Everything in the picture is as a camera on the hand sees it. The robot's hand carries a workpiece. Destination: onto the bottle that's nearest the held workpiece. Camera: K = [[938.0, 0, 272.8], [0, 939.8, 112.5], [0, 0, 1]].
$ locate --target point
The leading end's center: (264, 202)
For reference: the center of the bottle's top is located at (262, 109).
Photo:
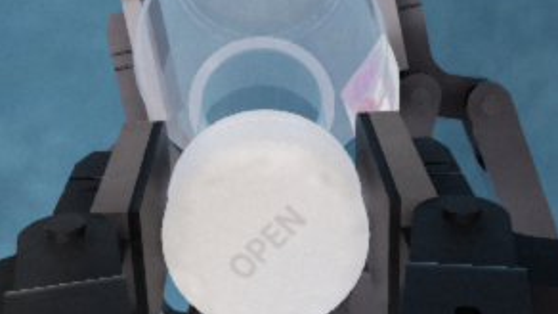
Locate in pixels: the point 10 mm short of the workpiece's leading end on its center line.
(265, 225)

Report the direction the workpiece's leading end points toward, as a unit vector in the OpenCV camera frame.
[-0.02, -0.28, 0.96]

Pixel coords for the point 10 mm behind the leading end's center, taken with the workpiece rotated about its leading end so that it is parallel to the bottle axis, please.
(265, 231)

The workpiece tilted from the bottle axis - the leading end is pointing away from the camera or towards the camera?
Away

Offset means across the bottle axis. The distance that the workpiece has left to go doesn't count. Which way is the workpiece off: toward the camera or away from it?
Away from the camera, 3 mm.

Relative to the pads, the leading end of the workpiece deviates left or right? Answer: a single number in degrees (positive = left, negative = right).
0

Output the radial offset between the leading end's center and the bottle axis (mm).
3
